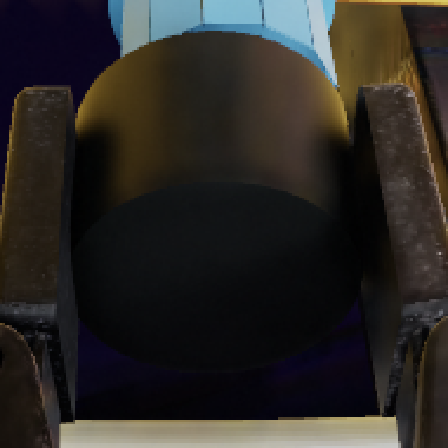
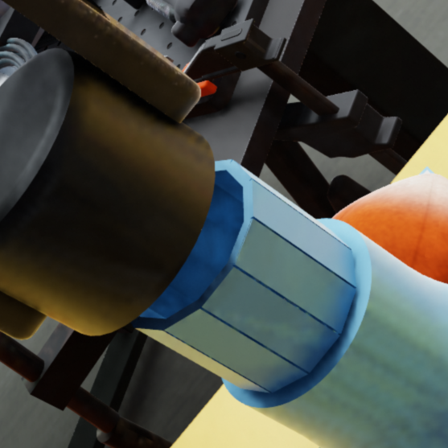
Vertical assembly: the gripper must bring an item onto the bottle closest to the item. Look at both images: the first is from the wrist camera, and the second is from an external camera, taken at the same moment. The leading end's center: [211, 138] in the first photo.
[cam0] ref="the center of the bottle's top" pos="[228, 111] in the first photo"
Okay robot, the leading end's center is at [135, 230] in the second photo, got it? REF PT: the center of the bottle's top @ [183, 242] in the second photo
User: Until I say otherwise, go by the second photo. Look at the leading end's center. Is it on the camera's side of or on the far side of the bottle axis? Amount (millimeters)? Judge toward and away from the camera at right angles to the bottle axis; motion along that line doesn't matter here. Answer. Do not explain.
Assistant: Far side, 2.2 mm

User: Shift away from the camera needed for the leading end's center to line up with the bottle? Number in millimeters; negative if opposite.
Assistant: -2.2

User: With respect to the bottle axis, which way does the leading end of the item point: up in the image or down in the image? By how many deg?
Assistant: 0 degrees

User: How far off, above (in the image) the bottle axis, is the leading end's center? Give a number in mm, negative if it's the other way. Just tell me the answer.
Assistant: -2.5
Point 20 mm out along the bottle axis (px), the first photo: [235, 211]
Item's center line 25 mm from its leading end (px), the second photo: [12, 153]
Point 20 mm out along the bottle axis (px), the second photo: [90, 183]
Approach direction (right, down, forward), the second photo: [0.72, 0.48, 0.49]
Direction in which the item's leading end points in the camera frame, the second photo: [0.73, 0.48, 0.49]
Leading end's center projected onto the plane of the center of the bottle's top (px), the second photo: [169, 251]
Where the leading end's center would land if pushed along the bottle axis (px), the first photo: [209, 102]

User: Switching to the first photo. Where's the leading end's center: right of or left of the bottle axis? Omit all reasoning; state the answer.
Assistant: Left

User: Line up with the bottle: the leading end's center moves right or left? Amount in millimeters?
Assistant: Right, 2.7 mm
